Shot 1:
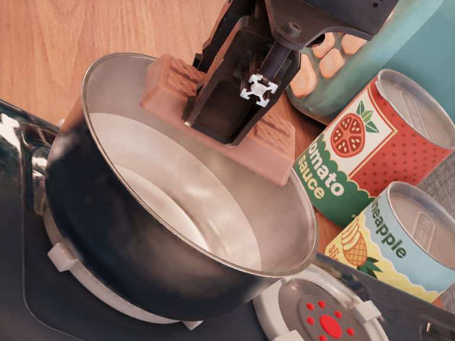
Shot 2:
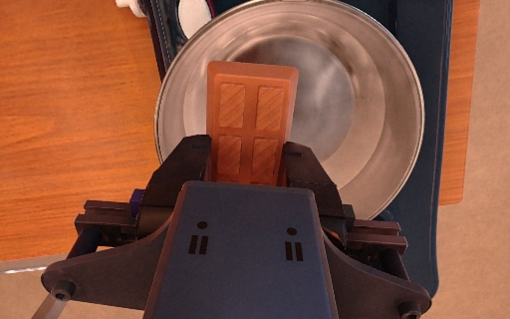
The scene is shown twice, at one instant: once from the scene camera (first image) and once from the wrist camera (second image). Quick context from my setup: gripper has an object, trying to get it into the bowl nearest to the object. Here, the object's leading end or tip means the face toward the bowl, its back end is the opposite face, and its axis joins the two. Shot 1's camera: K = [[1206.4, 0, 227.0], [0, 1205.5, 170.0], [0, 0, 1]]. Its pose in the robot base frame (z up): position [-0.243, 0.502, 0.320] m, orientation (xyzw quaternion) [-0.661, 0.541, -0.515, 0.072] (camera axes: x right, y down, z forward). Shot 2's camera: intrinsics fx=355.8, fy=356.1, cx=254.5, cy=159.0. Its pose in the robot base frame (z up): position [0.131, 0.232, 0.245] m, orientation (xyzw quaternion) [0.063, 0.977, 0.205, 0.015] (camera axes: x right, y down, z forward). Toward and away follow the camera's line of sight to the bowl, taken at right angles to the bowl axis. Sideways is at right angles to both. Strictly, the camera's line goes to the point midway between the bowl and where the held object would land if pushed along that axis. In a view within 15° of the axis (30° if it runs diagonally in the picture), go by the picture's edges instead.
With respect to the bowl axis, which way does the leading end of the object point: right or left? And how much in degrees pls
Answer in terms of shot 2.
right, 1 degree
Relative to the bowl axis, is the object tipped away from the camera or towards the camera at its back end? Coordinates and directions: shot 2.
away
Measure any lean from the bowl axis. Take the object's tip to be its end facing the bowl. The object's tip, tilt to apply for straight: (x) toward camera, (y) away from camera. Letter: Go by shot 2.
y
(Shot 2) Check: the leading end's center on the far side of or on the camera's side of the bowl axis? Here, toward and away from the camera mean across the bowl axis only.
camera's side
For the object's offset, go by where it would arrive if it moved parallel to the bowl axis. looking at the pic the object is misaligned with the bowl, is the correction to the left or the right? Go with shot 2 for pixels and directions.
to the right
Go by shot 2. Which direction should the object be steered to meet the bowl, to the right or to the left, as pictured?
It should be steered to the right.
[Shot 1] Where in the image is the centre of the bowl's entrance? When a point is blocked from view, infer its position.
(205, 159)
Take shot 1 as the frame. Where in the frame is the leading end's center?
(215, 126)
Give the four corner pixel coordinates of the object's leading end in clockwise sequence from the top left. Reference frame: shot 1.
(148, 64), (285, 143), (284, 188), (138, 107)
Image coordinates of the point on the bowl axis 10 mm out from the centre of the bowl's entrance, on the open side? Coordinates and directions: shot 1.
(221, 142)
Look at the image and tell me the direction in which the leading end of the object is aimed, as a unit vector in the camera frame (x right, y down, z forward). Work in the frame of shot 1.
[-0.53, 0.69, 0.49]
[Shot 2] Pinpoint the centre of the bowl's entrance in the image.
(288, 140)
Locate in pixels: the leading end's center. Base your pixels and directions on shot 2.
(247, 143)
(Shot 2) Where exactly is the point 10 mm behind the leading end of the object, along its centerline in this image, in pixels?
(246, 154)
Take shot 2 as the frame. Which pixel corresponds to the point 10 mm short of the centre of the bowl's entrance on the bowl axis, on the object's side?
(290, 148)
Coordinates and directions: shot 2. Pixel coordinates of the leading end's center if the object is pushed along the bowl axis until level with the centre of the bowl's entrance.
(247, 138)
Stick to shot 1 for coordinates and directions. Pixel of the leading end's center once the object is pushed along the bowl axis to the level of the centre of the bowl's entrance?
(207, 135)
